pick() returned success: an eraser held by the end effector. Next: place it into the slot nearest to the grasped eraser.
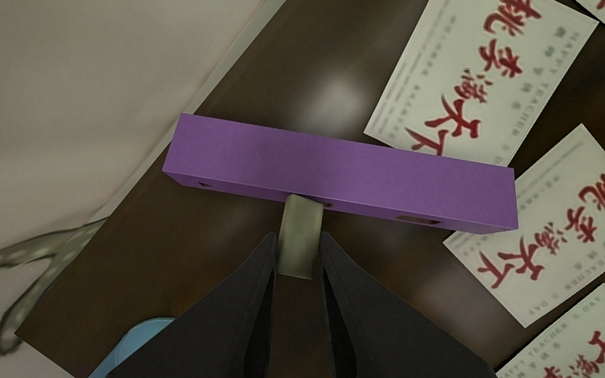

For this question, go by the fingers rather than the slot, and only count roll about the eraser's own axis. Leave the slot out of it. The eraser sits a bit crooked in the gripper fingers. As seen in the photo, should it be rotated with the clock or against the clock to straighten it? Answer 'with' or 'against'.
against
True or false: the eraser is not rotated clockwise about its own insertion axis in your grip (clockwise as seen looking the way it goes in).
False
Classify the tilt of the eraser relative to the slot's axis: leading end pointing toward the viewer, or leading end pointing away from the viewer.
Away
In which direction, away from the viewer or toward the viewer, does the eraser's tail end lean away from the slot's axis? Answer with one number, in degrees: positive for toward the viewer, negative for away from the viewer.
6
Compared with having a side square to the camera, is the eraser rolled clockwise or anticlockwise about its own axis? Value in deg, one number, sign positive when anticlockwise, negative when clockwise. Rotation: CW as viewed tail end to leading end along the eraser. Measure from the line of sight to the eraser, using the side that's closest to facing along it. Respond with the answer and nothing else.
-26
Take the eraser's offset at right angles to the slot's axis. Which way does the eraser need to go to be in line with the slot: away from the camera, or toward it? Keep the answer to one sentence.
It needs to go away from the camera.
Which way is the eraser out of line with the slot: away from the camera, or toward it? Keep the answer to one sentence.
It is out of line toward the camera.
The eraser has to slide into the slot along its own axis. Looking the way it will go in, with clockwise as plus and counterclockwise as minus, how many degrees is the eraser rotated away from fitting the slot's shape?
+24°
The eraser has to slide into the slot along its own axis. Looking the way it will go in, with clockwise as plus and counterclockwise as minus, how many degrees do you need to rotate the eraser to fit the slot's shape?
-24°
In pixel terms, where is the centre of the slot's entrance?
(311, 202)
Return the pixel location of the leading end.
(305, 200)
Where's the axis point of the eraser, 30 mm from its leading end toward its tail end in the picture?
(295, 261)
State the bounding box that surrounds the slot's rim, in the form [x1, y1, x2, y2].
[292, 197, 332, 207]
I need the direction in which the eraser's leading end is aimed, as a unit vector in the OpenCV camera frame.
[0.16, -0.91, 0.37]
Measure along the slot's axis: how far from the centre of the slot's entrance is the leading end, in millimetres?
1 mm
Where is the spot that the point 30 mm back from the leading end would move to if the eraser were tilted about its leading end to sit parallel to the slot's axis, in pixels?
(295, 262)
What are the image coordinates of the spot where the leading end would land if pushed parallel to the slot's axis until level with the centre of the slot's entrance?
(306, 197)
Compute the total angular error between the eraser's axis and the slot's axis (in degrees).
6 degrees
